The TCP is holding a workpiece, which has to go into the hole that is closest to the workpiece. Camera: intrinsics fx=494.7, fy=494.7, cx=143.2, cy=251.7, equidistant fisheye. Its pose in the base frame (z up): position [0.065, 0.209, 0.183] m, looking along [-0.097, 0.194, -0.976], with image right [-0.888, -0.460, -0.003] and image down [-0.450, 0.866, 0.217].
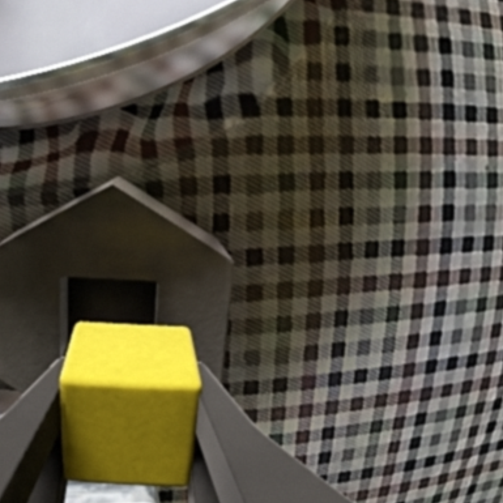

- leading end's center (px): (130, 372)
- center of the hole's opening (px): (107, 325)
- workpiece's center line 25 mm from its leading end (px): (127, 433)
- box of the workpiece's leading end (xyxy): [75, 319, 190, 418]
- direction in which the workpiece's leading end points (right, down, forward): [0.01, -0.28, 0.96]
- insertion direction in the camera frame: [0.00, -0.22, 0.98]
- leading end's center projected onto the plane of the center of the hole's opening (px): (133, 323)
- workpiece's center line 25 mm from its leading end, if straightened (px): (127, 426)
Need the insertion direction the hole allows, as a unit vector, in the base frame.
[0.00, 0.00, -1.00]
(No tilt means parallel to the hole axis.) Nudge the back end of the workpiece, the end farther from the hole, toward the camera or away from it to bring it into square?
Toward the camera
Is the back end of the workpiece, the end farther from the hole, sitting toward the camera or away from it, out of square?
Away from it
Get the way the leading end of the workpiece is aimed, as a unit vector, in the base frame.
[0.03, -0.06, -1.00]
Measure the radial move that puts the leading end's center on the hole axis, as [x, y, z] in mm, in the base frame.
[6.9, 4.4, 0.0]
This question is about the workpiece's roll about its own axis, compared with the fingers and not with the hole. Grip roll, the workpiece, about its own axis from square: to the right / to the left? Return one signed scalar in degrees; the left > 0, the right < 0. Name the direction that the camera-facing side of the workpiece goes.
-1
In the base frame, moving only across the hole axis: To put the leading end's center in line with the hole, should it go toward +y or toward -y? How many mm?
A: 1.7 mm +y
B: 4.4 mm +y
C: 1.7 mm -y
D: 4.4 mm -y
B
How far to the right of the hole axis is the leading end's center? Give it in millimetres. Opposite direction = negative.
8.0
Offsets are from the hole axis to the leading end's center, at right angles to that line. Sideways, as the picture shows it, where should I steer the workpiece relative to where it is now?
Further left
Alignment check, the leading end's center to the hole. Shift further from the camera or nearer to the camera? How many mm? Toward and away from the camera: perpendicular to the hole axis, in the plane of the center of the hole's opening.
further, 1.8 mm
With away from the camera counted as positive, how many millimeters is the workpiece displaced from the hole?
-1.8 mm
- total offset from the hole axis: 8.2 mm
